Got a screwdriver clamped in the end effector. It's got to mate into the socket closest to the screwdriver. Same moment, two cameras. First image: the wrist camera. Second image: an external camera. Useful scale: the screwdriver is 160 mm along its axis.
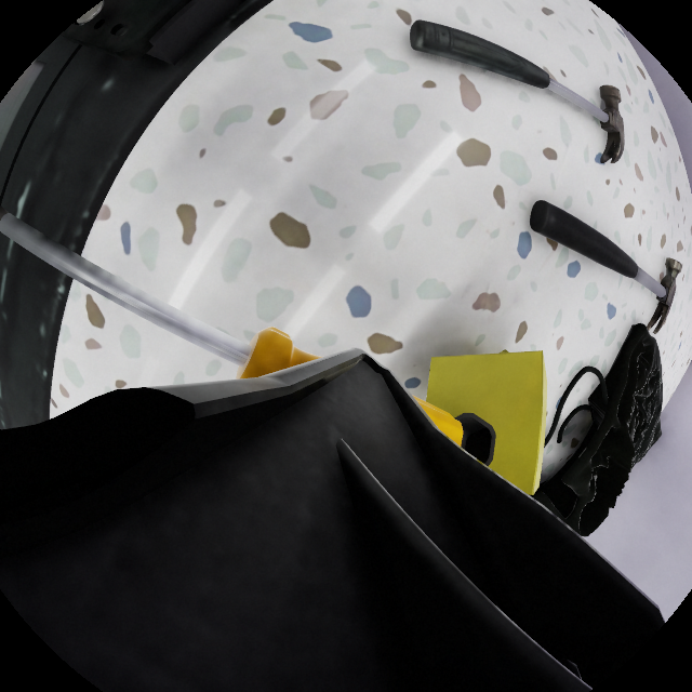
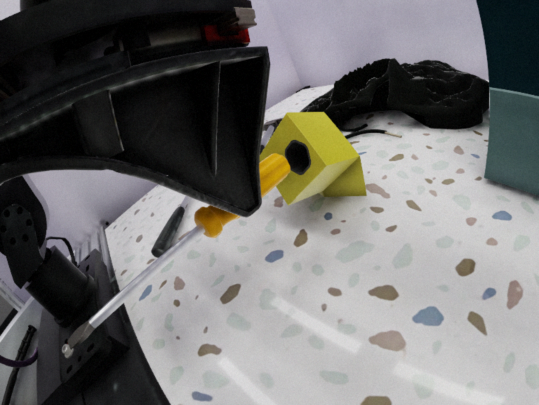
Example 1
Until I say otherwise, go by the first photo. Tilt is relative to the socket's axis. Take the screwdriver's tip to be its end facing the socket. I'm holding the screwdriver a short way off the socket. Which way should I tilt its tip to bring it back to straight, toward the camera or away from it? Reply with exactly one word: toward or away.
away

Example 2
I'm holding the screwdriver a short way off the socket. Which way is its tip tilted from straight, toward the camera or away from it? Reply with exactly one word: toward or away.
toward

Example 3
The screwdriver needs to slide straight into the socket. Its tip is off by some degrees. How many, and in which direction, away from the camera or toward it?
18 degrees, toward the camera.

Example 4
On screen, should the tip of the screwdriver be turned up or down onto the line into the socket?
up

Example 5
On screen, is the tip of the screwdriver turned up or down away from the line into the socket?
down

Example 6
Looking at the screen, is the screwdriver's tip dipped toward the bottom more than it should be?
Yes

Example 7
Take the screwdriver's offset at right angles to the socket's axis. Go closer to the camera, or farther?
Closer.

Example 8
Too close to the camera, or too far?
Too far.
